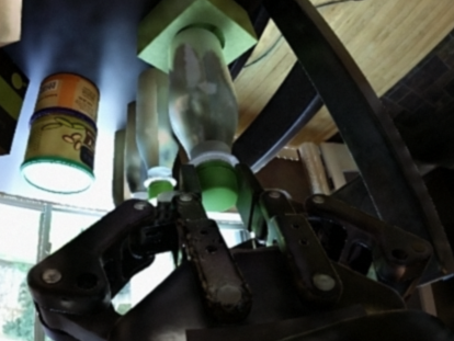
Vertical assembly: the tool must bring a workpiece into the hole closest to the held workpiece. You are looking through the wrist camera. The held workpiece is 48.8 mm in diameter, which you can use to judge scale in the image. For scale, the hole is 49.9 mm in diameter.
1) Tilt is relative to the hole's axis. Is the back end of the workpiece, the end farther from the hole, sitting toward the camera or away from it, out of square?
Toward the camera
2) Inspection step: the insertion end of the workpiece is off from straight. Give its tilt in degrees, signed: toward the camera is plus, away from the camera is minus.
-14°
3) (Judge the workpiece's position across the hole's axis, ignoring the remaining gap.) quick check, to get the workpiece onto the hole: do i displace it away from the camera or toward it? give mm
toward the camera, 2 mm
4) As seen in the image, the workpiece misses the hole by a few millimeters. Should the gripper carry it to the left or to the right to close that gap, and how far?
To the right, 5 mm
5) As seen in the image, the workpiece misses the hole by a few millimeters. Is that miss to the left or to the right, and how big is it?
To the left, 5 mm
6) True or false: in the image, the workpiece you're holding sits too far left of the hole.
True
